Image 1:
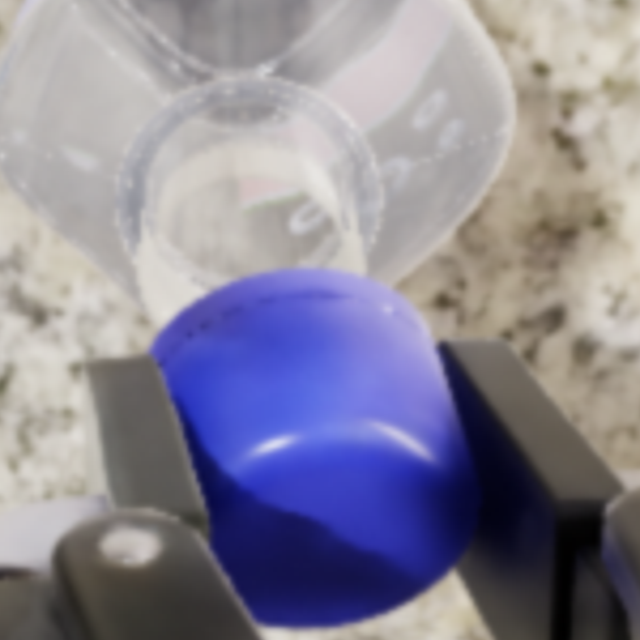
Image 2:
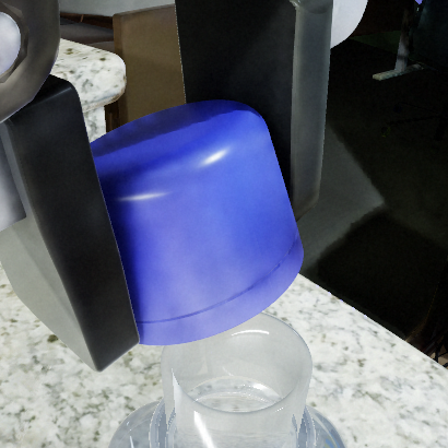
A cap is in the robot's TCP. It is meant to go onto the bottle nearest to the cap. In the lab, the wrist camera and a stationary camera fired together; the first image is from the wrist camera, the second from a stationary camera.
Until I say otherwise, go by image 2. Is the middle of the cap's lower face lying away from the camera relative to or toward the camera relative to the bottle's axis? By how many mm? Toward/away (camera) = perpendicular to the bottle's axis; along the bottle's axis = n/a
away, 1 mm
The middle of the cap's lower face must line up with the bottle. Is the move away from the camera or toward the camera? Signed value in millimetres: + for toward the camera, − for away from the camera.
1
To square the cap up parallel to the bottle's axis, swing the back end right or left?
right
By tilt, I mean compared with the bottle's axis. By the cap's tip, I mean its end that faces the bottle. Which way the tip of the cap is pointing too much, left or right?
It points too much to the right.
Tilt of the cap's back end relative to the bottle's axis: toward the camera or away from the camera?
away
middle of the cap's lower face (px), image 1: (284, 377)
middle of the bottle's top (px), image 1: (249, 269)
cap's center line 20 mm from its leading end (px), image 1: (322, 528)
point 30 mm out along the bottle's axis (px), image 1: (255, 394)
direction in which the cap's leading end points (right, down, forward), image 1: [-0.03, -0.64, 0.77]
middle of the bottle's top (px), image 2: (236, 359)
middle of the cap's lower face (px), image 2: (200, 275)
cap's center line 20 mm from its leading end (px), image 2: (151, 151)
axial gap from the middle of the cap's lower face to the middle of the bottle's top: 17 mm
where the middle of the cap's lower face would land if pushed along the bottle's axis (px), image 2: (201, 353)
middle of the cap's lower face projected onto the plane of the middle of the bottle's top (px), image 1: (279, 310)
